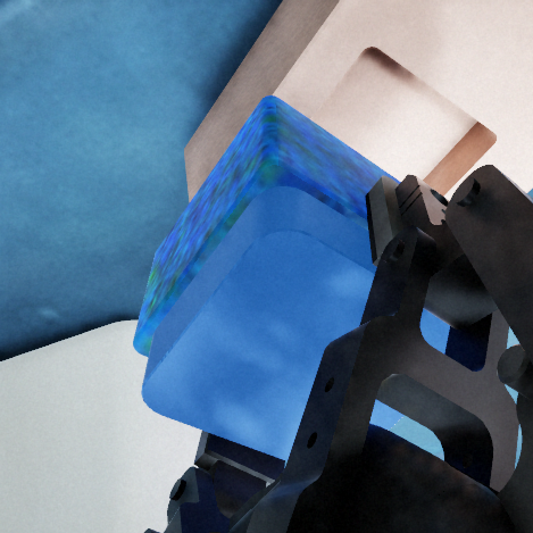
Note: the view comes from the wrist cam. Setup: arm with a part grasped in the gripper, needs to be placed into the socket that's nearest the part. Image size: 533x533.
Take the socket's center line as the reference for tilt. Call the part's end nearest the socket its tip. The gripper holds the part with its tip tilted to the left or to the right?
The tip is tilted to the right.

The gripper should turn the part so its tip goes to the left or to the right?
So the tip goes to the left.

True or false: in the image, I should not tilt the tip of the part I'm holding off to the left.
False

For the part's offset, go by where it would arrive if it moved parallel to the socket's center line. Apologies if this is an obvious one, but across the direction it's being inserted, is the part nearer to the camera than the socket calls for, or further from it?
nearer

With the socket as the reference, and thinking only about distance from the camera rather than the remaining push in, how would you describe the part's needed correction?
Further from the camera

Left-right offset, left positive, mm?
33 mm

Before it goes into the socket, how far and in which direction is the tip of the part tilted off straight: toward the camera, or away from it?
12.2° away from the camera

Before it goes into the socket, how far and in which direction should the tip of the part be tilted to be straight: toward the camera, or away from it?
12.2° toward the camera
